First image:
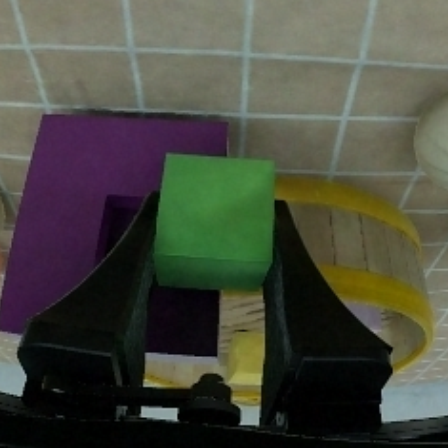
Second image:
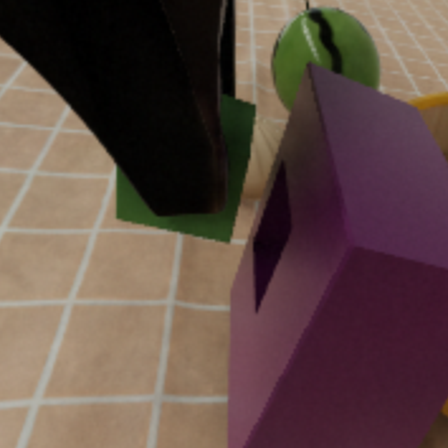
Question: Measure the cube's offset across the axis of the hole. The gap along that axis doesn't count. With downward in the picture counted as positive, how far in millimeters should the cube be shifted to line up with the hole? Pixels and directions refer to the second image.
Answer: +16.5 mm
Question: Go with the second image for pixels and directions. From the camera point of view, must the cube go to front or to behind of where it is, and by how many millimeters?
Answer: To front, 19.8 mm
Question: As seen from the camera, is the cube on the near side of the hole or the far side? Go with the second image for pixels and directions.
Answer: far
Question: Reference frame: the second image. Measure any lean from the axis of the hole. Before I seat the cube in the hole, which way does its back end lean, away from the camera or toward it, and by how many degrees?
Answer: Away from the camera, by 5 degrees.
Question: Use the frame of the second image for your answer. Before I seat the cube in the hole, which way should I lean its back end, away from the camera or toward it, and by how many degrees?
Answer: Toward the camera, by 5 degrees.
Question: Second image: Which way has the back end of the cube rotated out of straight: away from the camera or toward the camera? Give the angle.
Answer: Away from the camera, 5°
